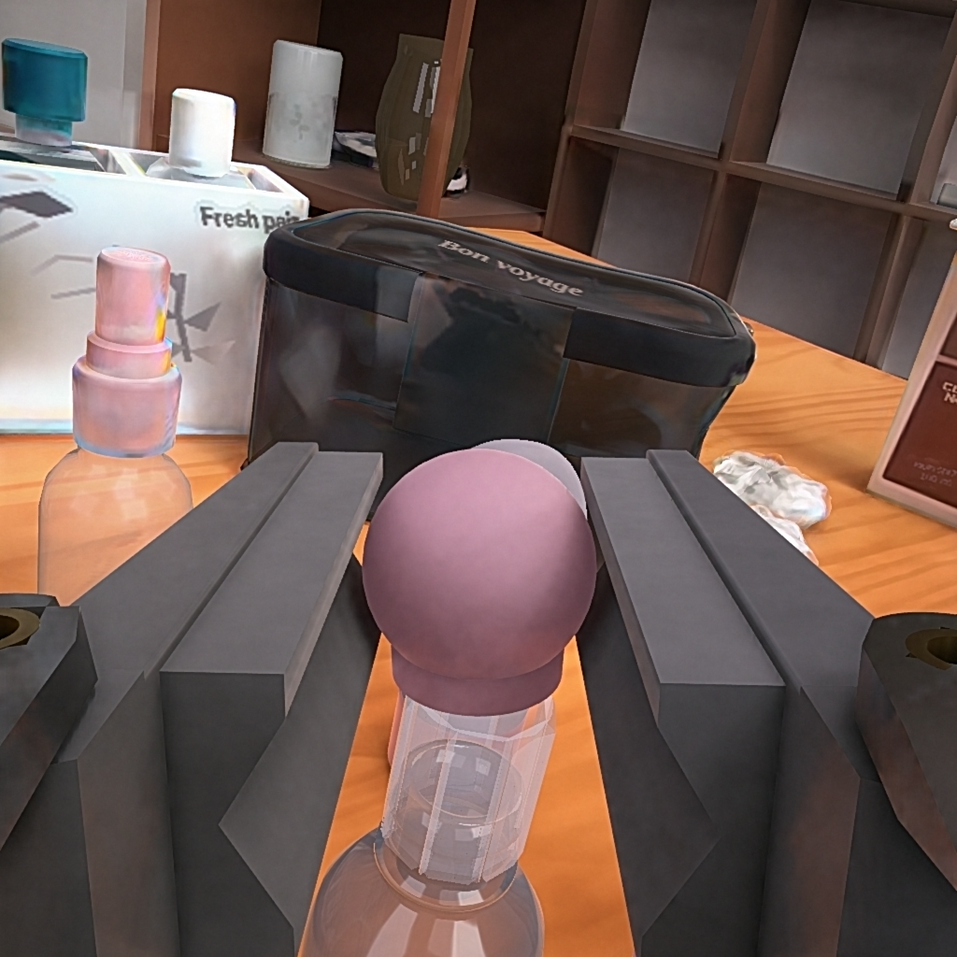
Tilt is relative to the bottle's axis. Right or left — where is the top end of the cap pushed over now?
It is pushed over to the left.
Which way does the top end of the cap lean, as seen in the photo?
Left
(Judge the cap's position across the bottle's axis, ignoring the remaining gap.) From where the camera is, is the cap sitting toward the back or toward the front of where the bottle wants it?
front
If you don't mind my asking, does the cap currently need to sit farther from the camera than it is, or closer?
farther
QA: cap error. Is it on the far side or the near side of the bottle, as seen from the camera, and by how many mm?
Near side, 3 mm
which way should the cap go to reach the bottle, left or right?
right
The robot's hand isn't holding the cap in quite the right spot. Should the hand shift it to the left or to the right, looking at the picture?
It should shift it to the right.
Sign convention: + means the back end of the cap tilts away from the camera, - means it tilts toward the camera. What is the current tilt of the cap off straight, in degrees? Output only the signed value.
+2
